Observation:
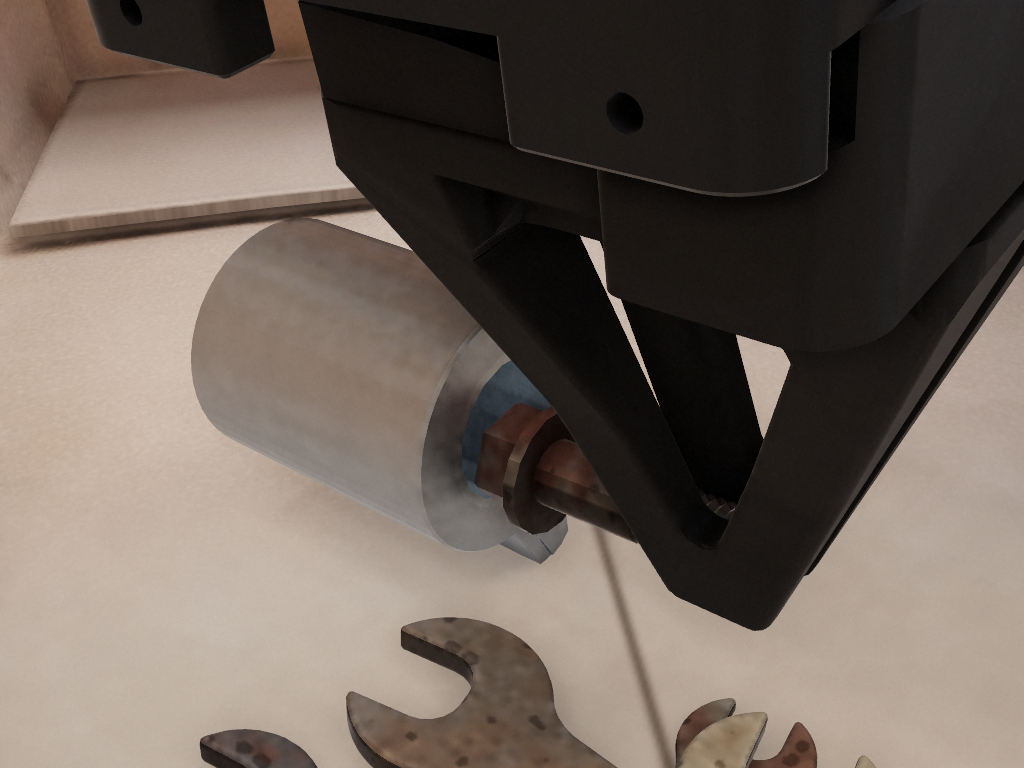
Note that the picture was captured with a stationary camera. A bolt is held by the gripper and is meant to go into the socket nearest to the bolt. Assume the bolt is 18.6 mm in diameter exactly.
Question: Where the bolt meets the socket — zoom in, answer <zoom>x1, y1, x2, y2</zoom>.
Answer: <zoom>270, 280, 640, 650</zoom>
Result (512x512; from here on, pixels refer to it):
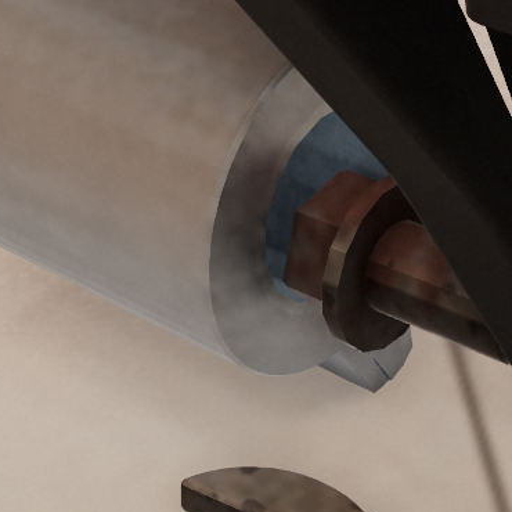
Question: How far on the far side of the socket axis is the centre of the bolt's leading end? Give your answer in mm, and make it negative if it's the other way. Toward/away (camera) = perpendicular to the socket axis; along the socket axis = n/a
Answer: -1
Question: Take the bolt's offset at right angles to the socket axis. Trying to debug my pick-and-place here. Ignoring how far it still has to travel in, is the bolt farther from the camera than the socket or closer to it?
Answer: Closer
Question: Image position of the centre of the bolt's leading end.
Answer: [326, 239]
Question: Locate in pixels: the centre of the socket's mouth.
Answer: [334, 203]
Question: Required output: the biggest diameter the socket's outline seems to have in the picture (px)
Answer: 209
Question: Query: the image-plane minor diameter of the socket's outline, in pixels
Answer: 115
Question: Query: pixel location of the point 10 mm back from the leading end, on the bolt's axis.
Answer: [401, 268]
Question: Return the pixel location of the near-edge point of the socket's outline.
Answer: [278, 178]
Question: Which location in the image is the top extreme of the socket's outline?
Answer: [376, 105]
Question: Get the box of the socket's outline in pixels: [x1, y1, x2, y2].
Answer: [265, 102, 398, 301]
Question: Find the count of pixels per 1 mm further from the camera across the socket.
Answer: 5.1
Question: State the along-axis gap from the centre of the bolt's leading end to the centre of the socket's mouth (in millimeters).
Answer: 1
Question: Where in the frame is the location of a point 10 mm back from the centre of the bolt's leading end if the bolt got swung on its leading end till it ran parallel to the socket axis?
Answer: [400, 271]
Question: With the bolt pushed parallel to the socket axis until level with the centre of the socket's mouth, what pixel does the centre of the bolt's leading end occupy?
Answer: [316, 235]
